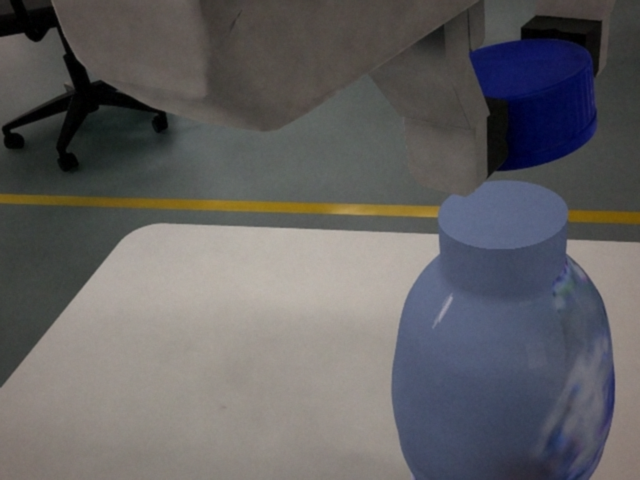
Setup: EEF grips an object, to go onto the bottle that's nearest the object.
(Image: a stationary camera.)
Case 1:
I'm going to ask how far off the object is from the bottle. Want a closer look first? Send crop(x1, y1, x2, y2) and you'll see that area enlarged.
crop(320, 40, 620, 340)
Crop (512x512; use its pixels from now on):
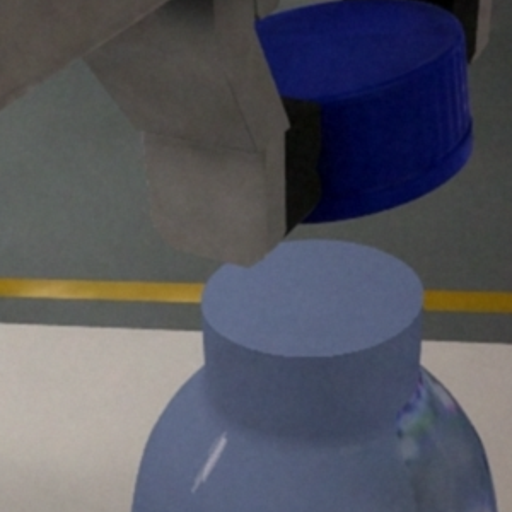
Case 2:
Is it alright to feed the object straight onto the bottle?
Not yet. Swing the object's top 7° right and 3° closer to the camera, pivoting on its bottom. Shift the object 2.7 mm left and 1.2 mm closer to the camera. Then guide it straight on.
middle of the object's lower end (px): (329, 159)
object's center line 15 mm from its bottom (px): (317, 65)
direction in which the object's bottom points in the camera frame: [0.25, 0.82, 0.51]
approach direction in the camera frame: [0.15, 0.80, 0.58]
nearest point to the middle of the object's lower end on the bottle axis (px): (310, 163)
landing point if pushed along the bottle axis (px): (327, 289)
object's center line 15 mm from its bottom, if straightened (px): (330, 66)
